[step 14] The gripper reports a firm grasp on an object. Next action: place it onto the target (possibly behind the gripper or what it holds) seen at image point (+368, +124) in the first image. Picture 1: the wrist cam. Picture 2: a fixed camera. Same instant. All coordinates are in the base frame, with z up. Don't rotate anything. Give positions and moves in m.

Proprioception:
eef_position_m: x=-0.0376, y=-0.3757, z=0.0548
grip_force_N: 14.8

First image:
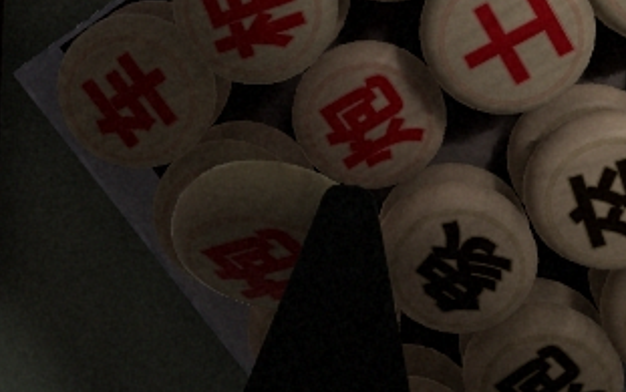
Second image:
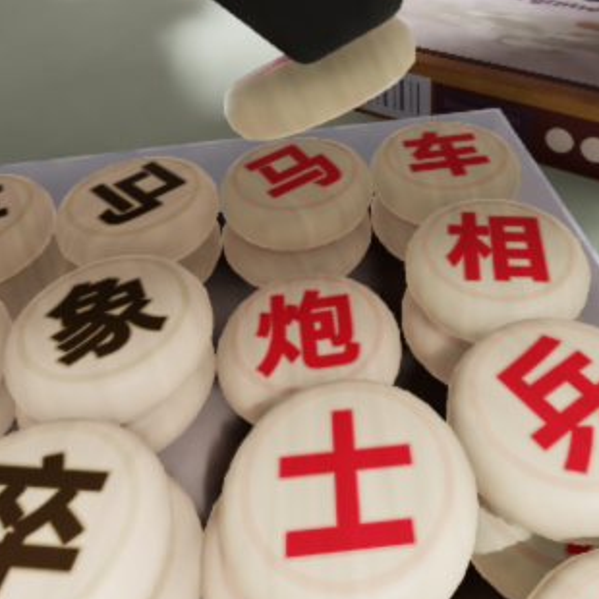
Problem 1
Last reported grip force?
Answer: 14.8 N
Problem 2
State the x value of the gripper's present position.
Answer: -0.0376 m
